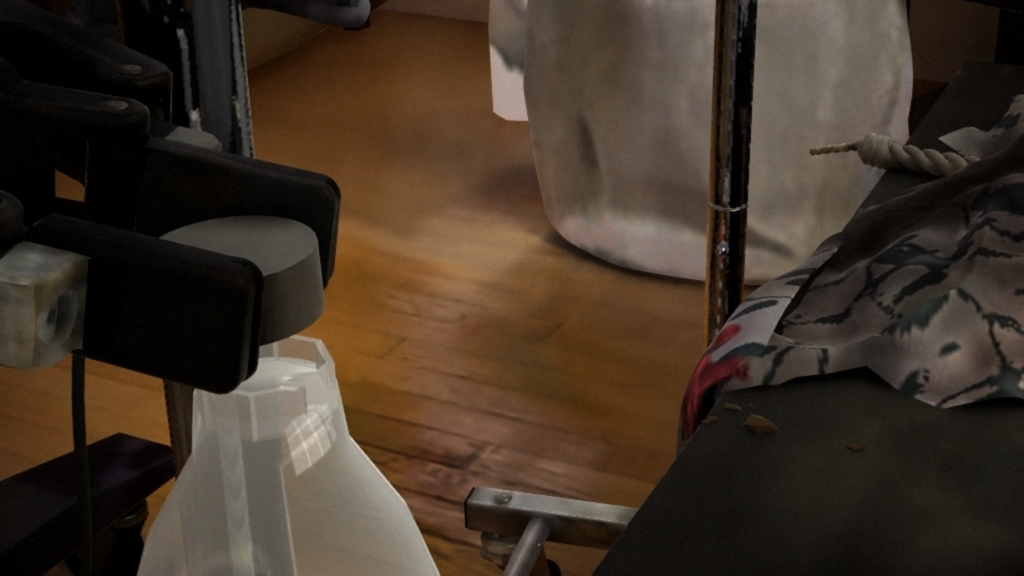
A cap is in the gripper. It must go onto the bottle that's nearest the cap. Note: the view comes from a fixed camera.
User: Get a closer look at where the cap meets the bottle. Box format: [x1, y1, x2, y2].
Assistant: [50, 160, 390, 500]
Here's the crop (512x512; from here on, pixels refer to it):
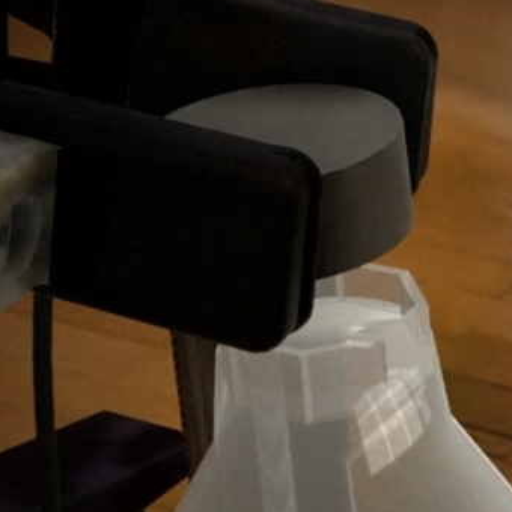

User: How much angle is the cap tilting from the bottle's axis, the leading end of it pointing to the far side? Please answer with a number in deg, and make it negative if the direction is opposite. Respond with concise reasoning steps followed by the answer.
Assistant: Leading end at (283, 229)
10 mm back along its center line: (272, 149)
If it were straight, that would be at (275, 149)
The difference has a component of 0.6 px to the far side
At about 3.5 px/mm, that's 0.6 / 3.5 = 0.2 mm
Its top leans asin(0.2 / 10) = 1° that way, so its leading end points to the near side
So: -1

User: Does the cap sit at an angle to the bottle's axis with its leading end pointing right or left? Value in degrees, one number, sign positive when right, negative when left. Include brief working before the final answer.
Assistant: Leading end at (283, 229)
10 mm back along its center line: (272, 149)
If it were straight, that would be at (275, 149)
The difference has a component of 3.1 px left
At about 9.04 px/mm, that's 3.1 / 9.04 = 0.3 mm
Its top leans asin(0.3 / 10) = 2° that way, so its leading end points right
So: 2

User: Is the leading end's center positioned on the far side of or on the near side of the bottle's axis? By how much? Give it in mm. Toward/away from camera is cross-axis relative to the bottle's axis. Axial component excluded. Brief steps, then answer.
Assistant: Leading end at (283, 229), bottle at (321, 304)
Gap along the axis ≈ 8.8 mm
Pushed straight on, it lands at (291, 298)
Its miss has a component of 9.2 px to the far side
Scale that way ≈ 3.9 px/mm
Offset = 9.2 / 3.9 = 2.4 mm
So: far side, 2.4 mm
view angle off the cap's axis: 66 degrees
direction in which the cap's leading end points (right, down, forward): [0.06, 0.91, 0.41]
